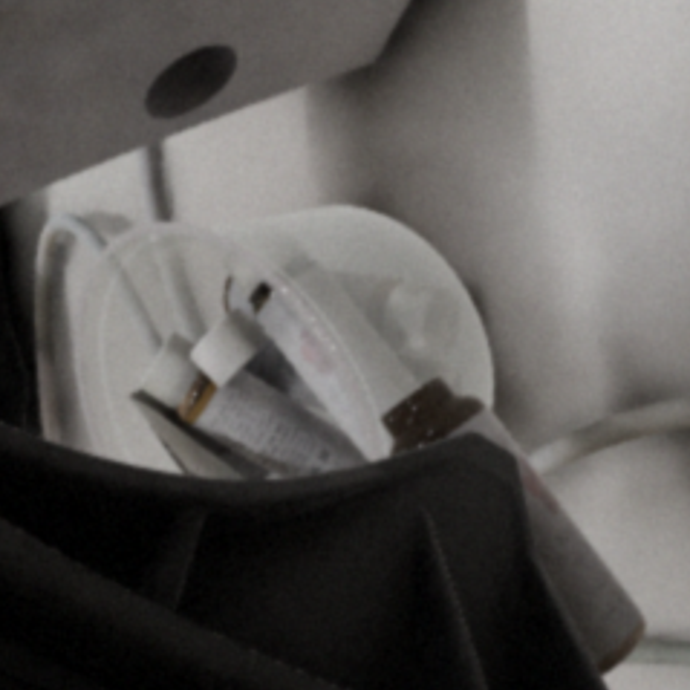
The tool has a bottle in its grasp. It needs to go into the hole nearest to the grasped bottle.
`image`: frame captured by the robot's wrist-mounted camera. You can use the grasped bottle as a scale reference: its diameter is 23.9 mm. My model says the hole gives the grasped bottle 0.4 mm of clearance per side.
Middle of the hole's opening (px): (191, 82)
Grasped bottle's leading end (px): (410, 397)
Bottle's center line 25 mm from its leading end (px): (481, 493)
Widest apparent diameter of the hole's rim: 106 px
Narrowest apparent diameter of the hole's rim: 51 px
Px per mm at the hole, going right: 4.3
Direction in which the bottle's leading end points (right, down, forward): [-0.59, -0.79, 0.20]
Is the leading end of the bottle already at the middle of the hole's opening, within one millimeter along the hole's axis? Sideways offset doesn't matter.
No
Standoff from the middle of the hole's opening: 87.2 mm
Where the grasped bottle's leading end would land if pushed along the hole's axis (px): (195, 86)
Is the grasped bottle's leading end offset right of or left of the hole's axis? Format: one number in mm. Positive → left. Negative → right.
-0.1
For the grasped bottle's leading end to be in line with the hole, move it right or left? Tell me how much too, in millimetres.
0.1 mm left
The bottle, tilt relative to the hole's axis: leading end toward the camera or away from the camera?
Away
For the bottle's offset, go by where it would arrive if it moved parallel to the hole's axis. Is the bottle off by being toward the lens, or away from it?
Away from the lens, 2.7 mm.
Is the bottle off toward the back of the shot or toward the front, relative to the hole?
Toward the back
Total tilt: 2°
